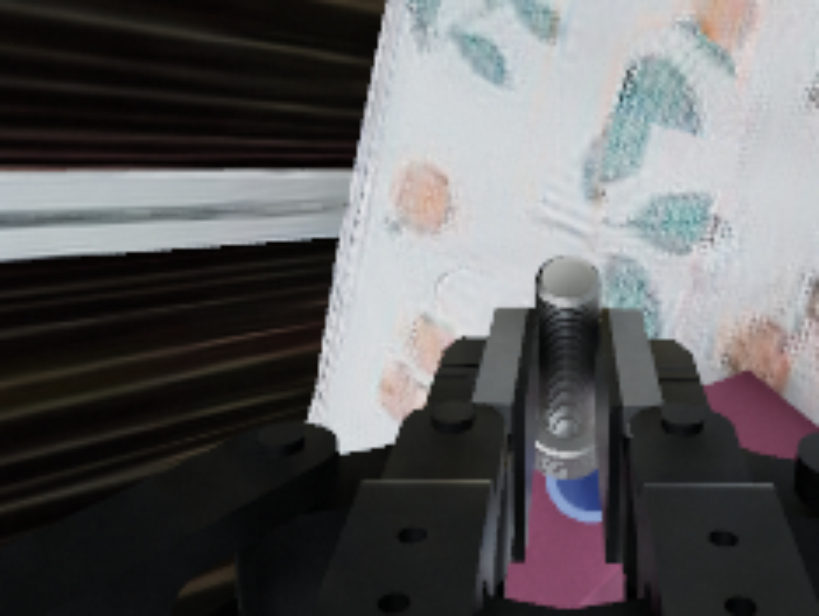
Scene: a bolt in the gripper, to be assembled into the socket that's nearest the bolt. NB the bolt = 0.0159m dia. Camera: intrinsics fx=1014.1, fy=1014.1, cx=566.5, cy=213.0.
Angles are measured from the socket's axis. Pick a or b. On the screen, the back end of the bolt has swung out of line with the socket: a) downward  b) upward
b

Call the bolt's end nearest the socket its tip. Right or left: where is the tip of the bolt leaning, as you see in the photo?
left
